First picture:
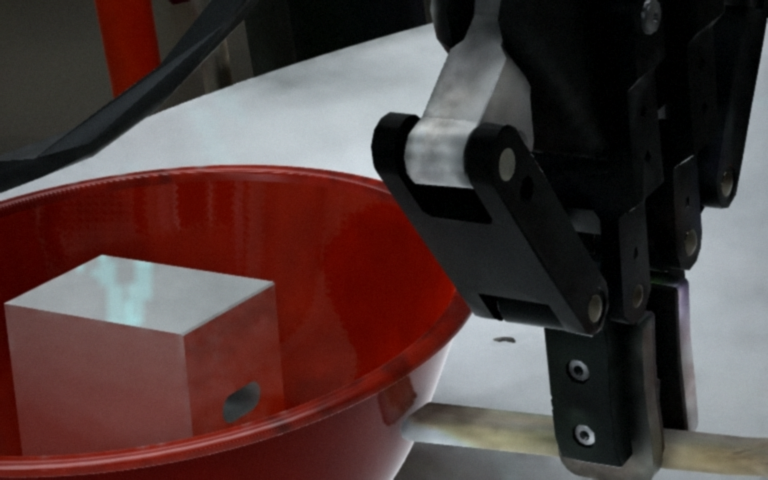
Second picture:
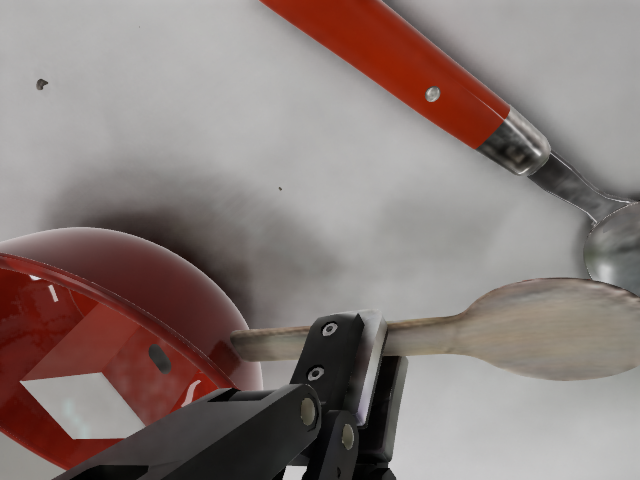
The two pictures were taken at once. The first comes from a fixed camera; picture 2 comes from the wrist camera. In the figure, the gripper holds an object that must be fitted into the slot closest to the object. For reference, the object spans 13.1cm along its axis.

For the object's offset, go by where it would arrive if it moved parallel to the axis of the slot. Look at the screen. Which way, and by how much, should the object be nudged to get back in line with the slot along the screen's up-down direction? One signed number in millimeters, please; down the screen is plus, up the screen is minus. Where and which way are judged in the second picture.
+1.0 mm
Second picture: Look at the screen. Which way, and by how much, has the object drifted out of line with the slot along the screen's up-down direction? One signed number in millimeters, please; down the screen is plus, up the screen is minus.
-1.0 mm
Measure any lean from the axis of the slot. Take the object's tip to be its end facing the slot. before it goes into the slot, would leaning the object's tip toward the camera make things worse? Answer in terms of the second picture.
no
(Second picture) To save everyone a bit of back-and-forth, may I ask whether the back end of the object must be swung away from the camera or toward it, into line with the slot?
Away
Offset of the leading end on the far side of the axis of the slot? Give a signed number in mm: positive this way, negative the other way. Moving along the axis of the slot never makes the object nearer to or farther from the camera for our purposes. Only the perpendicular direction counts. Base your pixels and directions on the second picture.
-3.4
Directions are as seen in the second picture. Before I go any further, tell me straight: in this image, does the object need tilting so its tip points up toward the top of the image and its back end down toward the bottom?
No
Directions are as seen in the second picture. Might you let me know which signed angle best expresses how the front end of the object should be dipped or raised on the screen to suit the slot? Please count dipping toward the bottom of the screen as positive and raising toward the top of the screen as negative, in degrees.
+3°
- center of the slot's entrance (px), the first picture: (241, 402)
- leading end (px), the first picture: (414, 420)
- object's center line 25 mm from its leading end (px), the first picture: (514, 430)
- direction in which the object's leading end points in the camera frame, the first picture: [-0.84, -0.04, 0.54]
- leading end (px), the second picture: (238, 346)
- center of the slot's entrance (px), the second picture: (160, 359)
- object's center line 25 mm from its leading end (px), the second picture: (293, 344)
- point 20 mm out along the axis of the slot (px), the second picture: (196, 354)
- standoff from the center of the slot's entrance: 44.5 mm
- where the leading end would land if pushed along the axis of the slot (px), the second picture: (153, 357)
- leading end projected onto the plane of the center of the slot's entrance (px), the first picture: (248, 389)
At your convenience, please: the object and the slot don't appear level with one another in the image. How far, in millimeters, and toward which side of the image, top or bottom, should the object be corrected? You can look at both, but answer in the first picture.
Toward the bottom, 3.1 mm
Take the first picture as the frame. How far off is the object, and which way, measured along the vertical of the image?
3.1 mm toward the top
